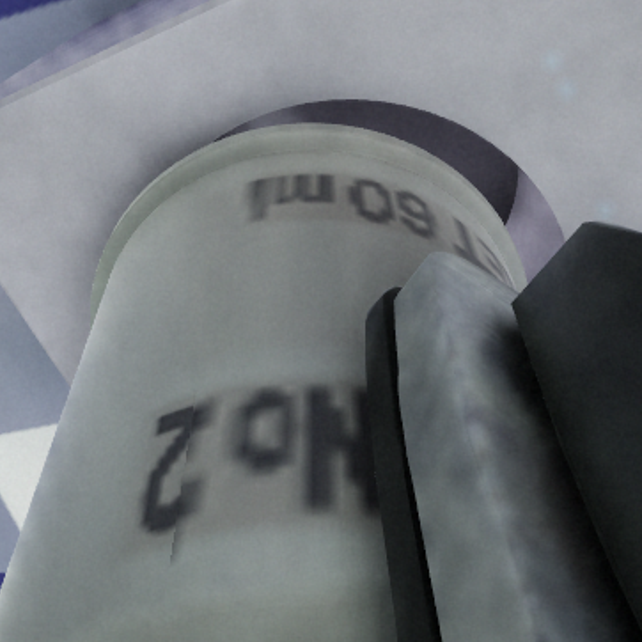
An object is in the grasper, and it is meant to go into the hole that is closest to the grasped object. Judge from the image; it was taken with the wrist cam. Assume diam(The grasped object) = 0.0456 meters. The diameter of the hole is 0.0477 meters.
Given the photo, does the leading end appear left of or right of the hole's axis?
Left
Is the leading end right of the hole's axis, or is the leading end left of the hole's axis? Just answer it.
Left
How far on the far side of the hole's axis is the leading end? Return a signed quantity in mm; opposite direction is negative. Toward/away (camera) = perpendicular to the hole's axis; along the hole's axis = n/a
0
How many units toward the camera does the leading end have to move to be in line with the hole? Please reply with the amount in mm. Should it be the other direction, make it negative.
0
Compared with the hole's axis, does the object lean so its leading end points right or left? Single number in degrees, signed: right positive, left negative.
-5
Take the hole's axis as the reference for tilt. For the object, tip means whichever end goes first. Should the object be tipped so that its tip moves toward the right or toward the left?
Its tip should move toward the right.
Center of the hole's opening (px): (347,313)
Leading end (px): (308,328)
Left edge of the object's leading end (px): (94,315)
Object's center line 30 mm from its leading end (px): (312,546)
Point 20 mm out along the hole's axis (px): (339,430)
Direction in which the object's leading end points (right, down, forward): [0.02, -0.50, 0.87]
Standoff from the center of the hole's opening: 3 mm
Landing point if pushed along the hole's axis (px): (310,312)
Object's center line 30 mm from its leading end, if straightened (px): (276,543)
